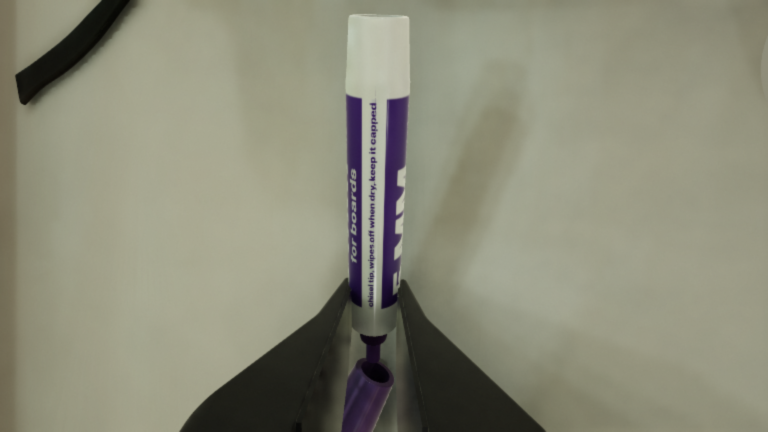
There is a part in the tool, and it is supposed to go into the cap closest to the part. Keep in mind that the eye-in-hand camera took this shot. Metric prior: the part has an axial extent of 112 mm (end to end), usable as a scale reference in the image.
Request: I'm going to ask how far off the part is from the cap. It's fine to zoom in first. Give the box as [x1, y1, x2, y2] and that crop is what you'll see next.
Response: [340, 300, 450, 410]
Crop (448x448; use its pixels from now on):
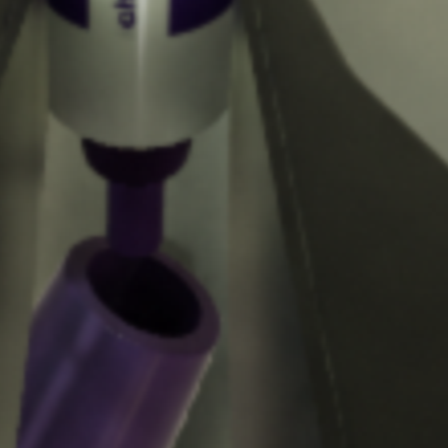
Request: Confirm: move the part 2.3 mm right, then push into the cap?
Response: Not yet. Swing the part's rear end 19 degrees right and 18 degrees away from the camera, pivoting on its leading end. Then make that move, and slide it straight in.
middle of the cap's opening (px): (144, 291)
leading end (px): (134, 252)
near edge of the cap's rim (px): (128, 324)
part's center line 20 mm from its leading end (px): (137, 73)
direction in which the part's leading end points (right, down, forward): [-0.02, 0.89, 0.45]
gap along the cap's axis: 3.5 mm
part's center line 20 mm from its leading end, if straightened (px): (231, 64)
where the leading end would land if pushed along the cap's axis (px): (118, 285)
